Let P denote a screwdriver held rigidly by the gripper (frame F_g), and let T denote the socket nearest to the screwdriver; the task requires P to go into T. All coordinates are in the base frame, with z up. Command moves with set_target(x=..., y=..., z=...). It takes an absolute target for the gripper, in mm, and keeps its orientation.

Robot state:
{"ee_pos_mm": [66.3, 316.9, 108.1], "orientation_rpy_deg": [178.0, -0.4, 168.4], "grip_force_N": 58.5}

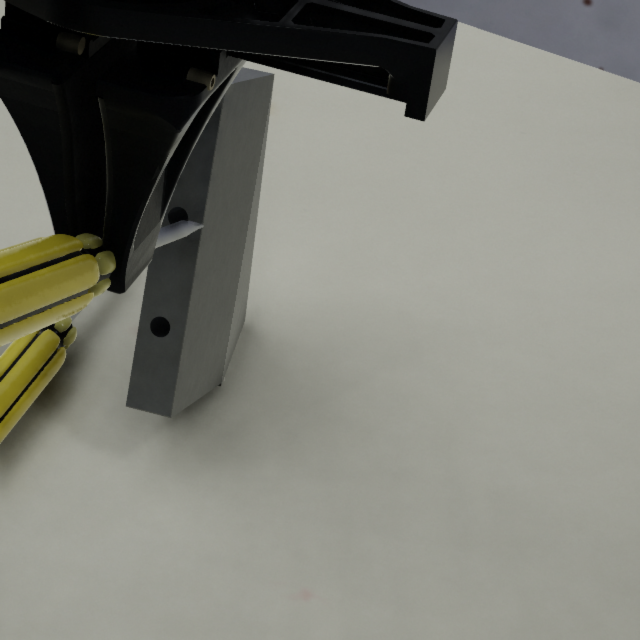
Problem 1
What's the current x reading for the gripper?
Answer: 66.3
